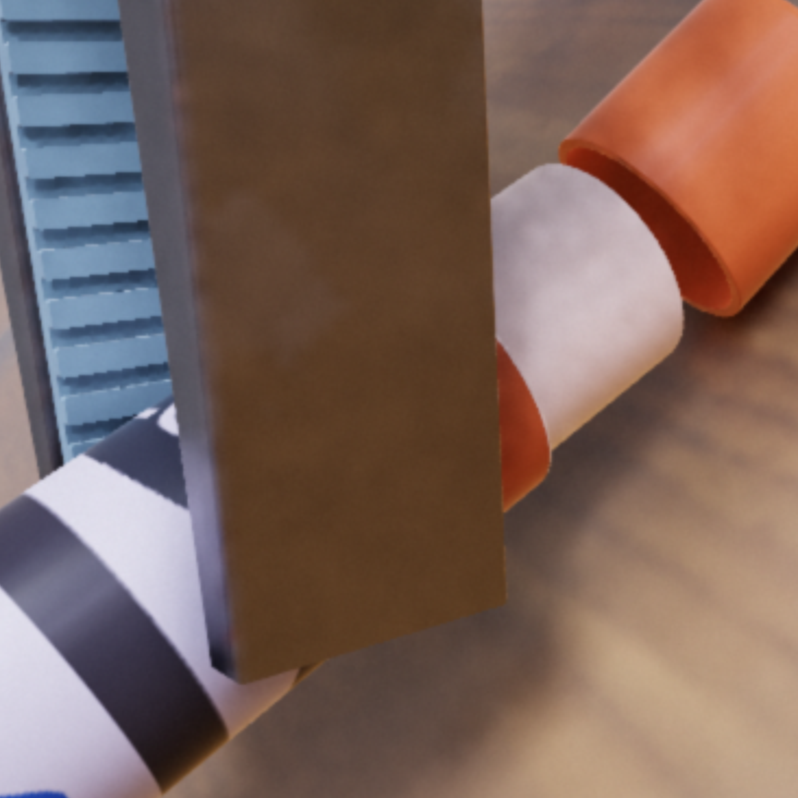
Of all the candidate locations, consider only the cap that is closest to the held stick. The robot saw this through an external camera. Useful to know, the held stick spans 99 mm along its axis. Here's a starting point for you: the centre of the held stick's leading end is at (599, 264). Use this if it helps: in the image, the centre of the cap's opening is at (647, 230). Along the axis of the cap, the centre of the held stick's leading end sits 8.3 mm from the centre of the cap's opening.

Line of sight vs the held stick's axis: 60 degrees
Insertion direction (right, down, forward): [0.66, -0.73, 0.18]
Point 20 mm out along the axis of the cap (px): (520, 364)
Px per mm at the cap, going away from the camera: 2.7
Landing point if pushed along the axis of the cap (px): (654, 207)

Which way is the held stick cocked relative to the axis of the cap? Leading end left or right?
Right

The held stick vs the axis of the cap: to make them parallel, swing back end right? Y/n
Yes

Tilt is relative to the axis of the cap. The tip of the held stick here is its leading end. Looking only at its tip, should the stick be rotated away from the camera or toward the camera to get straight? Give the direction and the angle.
Toward the camera, 16°

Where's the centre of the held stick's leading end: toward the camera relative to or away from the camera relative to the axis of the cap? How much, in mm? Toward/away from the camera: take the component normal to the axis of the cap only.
7.4 mm toward

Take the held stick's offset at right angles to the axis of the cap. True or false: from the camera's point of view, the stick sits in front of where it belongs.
True
